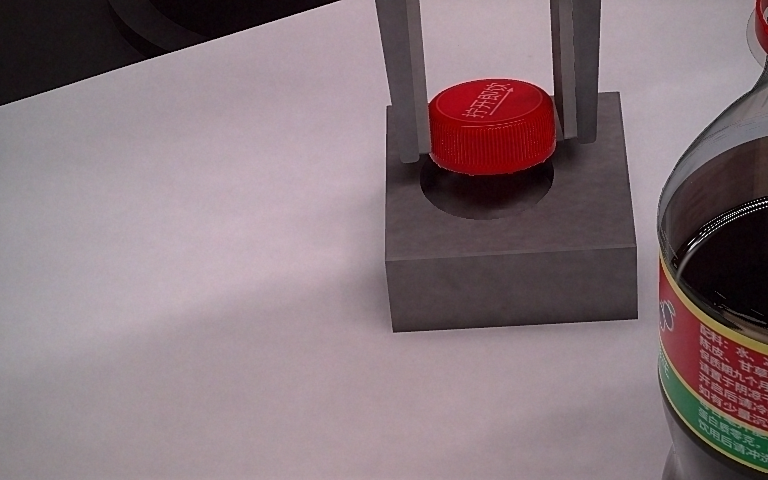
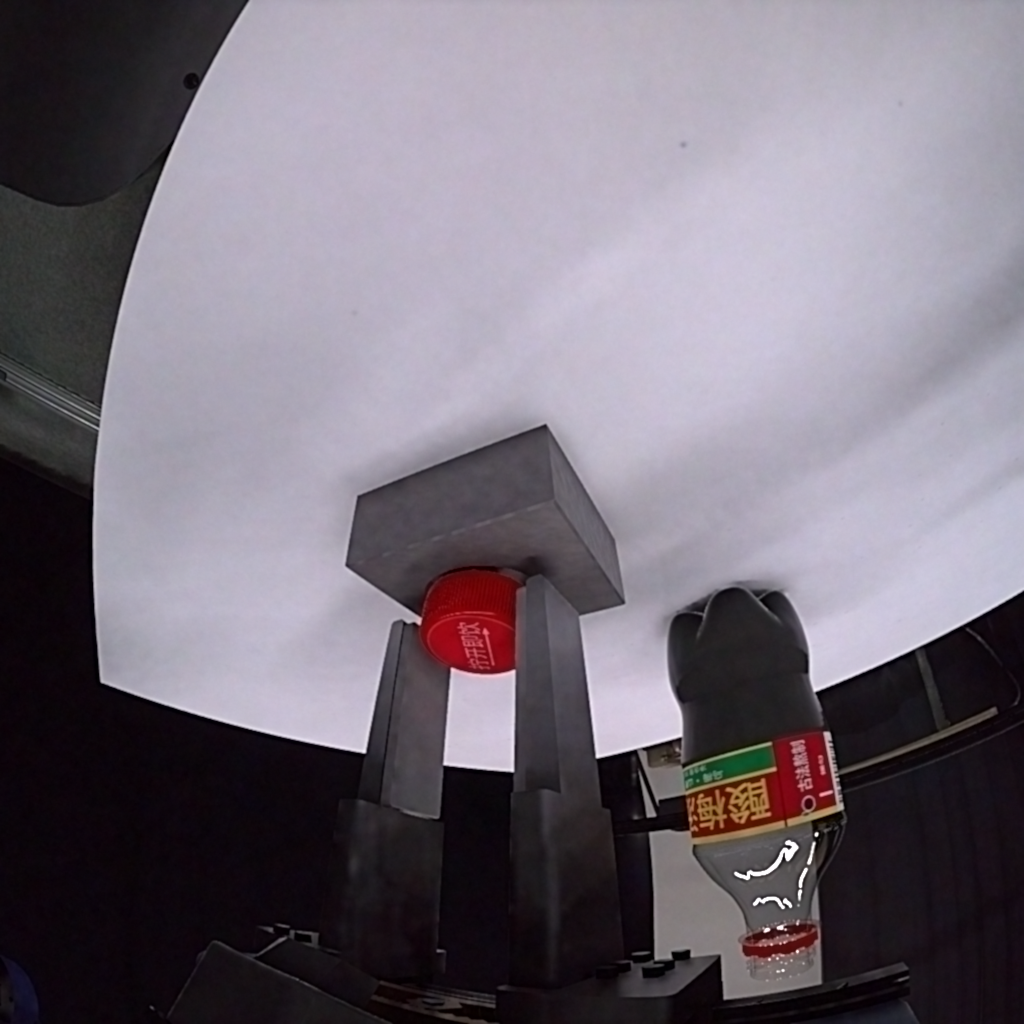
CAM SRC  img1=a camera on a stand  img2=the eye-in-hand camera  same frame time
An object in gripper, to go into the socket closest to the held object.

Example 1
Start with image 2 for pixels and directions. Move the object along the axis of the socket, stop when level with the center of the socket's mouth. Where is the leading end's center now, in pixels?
[482, 589]
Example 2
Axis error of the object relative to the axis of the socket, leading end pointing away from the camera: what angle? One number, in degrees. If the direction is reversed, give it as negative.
13.1
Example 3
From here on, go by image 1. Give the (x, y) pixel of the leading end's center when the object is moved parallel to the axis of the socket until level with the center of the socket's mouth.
[493, 167]
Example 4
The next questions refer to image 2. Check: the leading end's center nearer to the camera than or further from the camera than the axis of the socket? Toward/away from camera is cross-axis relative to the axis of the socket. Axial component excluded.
nearer
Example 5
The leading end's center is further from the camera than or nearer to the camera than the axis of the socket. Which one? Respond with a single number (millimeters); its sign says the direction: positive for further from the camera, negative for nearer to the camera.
-3.3
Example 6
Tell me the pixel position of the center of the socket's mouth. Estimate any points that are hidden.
[482, 595]
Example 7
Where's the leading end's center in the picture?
[482, 607]
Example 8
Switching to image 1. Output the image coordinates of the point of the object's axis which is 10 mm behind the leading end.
[489, 110]
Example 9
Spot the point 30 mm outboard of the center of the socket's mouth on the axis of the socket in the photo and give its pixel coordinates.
[479, 74]
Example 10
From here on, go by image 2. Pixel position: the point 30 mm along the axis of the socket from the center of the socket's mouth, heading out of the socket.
[483, 701]
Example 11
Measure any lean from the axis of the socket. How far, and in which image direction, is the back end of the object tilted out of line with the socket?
7.2° to the left
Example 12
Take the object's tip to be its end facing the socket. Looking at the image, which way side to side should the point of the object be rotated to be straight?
Left
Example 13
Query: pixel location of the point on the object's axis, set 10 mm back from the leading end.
[478, 638]
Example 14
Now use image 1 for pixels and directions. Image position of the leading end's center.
[492, 149]
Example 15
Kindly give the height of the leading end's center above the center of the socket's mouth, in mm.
5.4
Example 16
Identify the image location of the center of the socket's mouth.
[486, 175]
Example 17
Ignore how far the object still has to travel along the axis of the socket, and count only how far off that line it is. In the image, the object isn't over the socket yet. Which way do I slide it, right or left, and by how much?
Left, 1.7 mm
